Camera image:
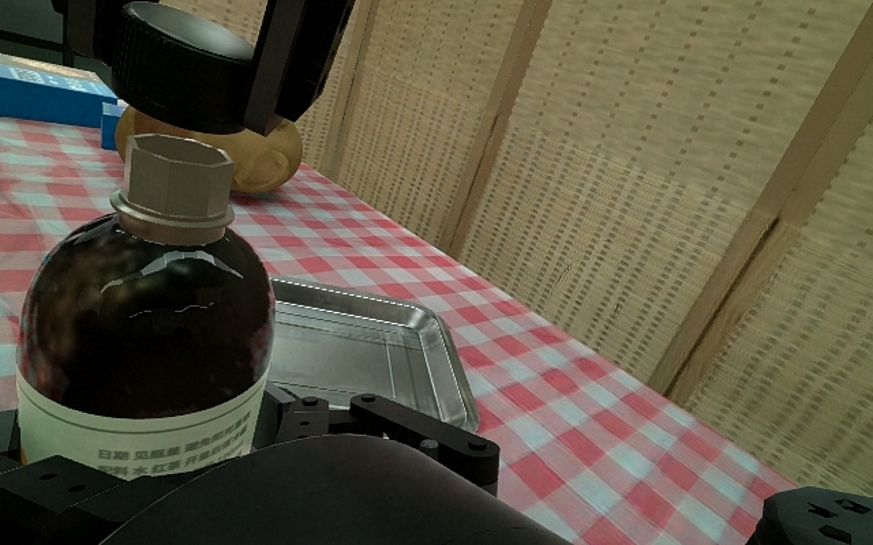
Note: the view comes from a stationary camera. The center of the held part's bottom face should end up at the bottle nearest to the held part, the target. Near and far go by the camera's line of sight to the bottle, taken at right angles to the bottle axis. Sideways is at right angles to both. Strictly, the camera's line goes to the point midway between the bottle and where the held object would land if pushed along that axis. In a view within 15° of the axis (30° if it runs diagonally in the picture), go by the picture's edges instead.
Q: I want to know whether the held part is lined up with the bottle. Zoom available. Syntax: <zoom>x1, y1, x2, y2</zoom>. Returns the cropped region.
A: <zoom>80, 0, 310, 230</zoom>
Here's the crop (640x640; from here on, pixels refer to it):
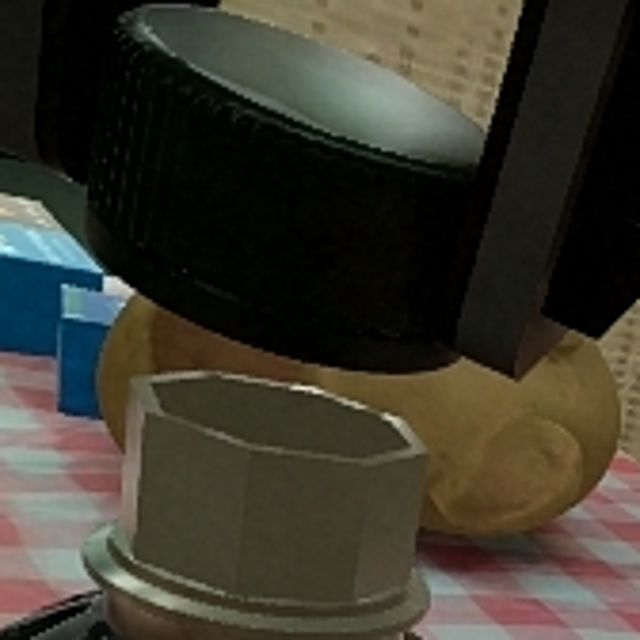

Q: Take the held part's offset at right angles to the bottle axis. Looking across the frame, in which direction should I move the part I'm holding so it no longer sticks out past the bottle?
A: To the right.

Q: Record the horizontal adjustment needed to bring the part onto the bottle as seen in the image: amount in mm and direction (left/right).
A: 0.7 mm right

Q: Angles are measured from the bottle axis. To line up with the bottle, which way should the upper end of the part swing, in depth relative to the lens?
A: Away from the lens

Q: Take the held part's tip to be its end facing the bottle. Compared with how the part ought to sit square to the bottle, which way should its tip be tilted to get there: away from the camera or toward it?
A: Toward it

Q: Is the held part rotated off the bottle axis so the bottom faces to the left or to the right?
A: left

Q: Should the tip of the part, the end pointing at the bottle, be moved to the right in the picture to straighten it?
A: Yes
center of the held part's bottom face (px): [290, 287]
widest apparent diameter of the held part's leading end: 404 px
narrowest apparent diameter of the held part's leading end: 130 px
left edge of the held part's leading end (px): [84, 223]
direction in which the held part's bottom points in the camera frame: [-0.45, 0.76, 0.48]
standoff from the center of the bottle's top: 11.6 mm
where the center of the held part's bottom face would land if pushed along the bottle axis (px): [275, 416]
